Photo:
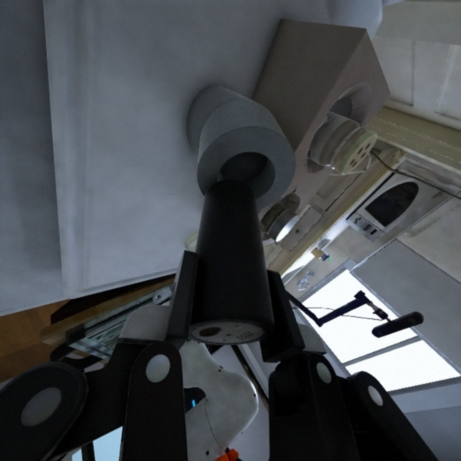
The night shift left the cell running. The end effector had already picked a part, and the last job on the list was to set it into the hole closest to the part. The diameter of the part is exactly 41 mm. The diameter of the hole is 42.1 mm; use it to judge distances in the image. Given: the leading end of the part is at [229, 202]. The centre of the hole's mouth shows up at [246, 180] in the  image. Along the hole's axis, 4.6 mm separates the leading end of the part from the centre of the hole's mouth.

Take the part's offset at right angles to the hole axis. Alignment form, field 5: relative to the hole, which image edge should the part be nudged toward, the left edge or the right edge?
Right edge

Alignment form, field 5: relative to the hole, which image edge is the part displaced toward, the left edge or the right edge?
Left edge

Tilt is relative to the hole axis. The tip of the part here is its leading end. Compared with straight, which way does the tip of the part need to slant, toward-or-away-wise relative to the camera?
Toward the camera

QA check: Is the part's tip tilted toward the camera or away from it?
The tip is tilted 9° away from the camera.

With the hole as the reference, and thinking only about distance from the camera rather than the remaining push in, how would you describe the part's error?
Further from the camera than the target

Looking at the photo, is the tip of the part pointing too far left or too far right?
It's pointing too far right.

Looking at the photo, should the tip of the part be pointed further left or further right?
It should be pointed further left.

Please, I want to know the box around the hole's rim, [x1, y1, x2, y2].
[217, 151, 275, 201]

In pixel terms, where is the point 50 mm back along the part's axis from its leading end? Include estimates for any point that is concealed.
[230, 252]

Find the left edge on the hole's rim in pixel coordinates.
[218, 184]

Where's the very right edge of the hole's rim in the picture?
[275, 175]

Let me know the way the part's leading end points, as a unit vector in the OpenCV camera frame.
[-0.01, -0.69, 0.72]

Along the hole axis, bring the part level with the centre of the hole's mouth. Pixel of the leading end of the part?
[229, 198]

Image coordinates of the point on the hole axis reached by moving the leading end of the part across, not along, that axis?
[247, 183]
